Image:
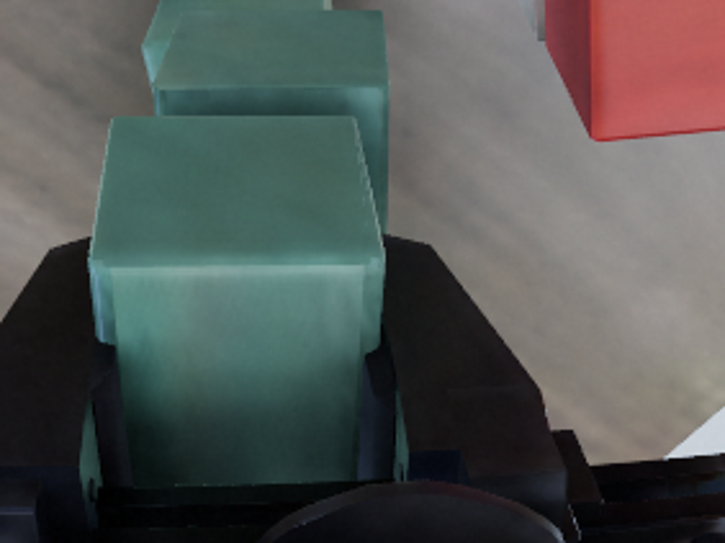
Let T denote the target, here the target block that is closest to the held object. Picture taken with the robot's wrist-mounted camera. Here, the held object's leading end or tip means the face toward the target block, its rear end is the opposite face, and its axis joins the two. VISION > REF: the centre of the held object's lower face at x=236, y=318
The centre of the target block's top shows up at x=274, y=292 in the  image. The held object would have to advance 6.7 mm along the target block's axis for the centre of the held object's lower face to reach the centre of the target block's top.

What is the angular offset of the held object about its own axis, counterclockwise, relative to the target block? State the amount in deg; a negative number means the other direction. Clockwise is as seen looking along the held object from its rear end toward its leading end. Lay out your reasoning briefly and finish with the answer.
Across its leading end, its midline runs from x=125, y=320 to x=347, y=314
Matched to the target block, that would run from x=125, y=323 to x=347, y=312
So it's rolled about 2° clockwise
Answer: -2
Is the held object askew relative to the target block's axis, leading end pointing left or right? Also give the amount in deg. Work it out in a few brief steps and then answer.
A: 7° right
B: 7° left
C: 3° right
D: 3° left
Leading end at x=236, y=318
20 mm back along its center line: x=242, y=422
If it were straight, that would be at x=222, y=412
The difference has a component of 20.7 px right
At about 8.6 px/mm, that's 20.7 / 8.6 = 2.4 mm
Its rear end leans asin(2.4 / 20) = 7° that way, so its leading end points left
Answer: B
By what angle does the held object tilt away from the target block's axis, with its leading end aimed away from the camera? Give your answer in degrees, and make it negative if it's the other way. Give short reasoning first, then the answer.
If it were straight, the held object would be seen about 34° from end-on
It's seen about 38° from end-on
Its rear end leans 38 - 34 = 4° away from the camera, so its leading end points towards the camera
Answer: -4
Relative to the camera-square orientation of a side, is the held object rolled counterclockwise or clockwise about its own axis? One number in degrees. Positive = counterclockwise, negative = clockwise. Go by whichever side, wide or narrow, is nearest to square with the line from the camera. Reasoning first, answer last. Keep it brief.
Across its leading end, its midline runs from x=125, y=320 to x=347, y=314
Square to the camera, that would run from x=125, y=323 to x=347, y=311
So it's rolled about 2° clockwise
Answer: -2
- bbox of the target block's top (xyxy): [150, 87, 389, 462]
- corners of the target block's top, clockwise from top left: x=150, y=87, x=389, y=87, x=377, y=462, x=179, y=458
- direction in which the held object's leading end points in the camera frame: [-0.06, -0.52, 0.85]
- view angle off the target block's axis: 32°
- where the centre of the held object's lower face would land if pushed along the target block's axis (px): x=240, y=290
